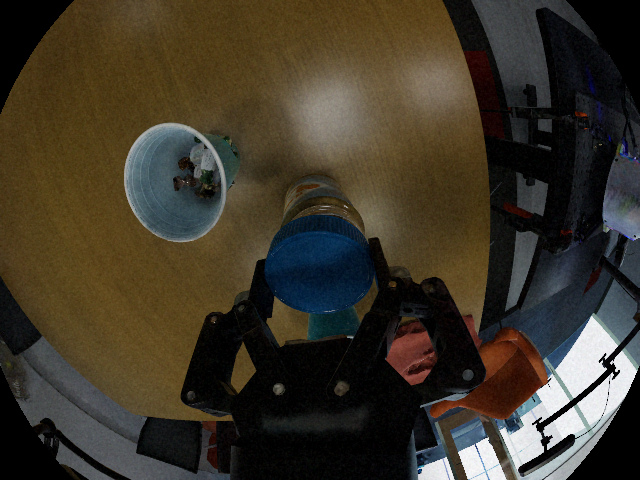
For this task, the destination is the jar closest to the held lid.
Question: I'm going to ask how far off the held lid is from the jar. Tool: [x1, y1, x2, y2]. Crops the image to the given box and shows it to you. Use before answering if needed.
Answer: [240, 170, 390, 320]
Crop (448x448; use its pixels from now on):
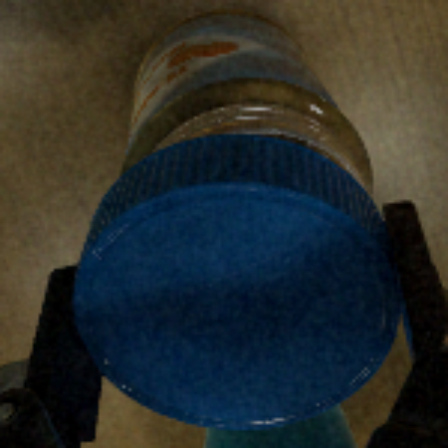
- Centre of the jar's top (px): (255, 242)
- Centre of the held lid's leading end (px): (237, 270)
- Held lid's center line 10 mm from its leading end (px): (236, 297)
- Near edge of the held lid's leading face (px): (209, 134)
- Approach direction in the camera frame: [-0.08, -0.46, 0.88]
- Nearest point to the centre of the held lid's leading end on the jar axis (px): (263, 280)
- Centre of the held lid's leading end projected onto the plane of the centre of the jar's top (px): (231, 232)
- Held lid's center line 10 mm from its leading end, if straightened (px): (241, 294)
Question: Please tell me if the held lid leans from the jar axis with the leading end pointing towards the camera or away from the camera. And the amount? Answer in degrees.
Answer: 4° towards
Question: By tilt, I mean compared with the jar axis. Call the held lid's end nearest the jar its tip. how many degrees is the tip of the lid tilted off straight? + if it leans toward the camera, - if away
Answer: +4°
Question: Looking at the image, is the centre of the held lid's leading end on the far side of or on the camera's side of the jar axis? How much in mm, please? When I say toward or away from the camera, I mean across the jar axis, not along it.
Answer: 4 mm to the camera's side
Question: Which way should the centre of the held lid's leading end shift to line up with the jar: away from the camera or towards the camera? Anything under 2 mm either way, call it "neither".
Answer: Away
